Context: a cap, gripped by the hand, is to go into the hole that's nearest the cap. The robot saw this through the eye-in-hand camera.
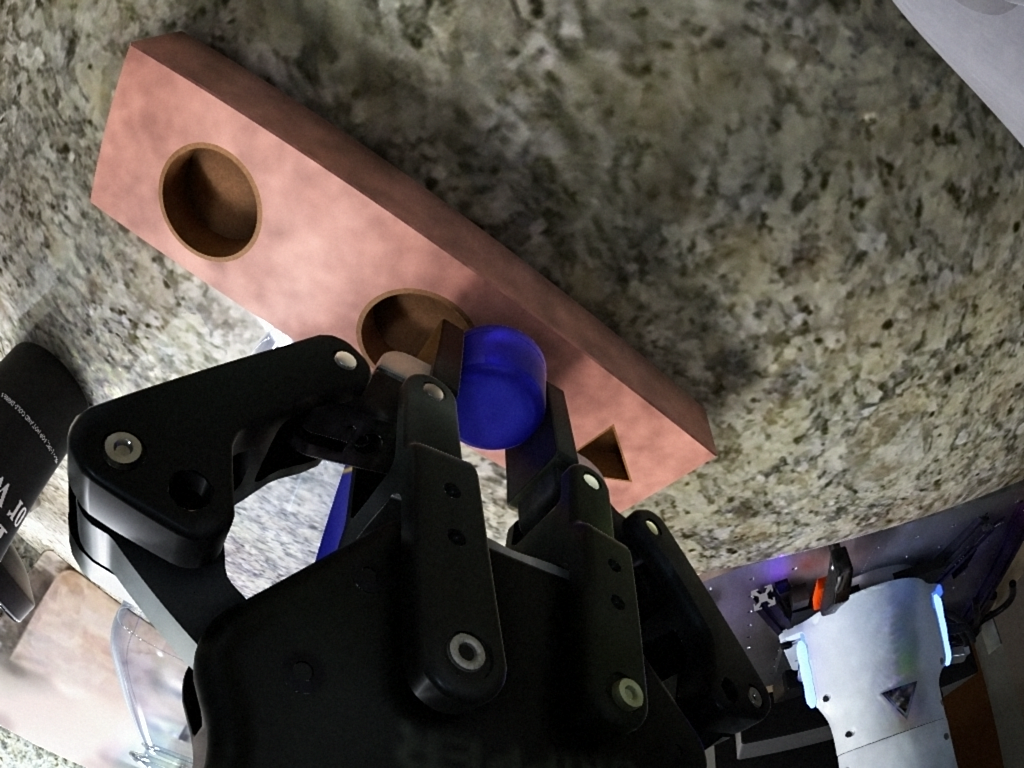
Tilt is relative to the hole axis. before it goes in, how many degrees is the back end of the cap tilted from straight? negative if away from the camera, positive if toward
+8°
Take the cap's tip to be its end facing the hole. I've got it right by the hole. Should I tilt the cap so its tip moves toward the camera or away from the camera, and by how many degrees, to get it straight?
Tip toward the camera, 8°
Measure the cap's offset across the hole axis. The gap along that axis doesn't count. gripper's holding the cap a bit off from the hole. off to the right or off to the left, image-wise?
to the right
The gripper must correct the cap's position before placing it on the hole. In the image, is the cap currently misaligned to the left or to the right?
To the right
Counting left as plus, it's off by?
-25.1 mm
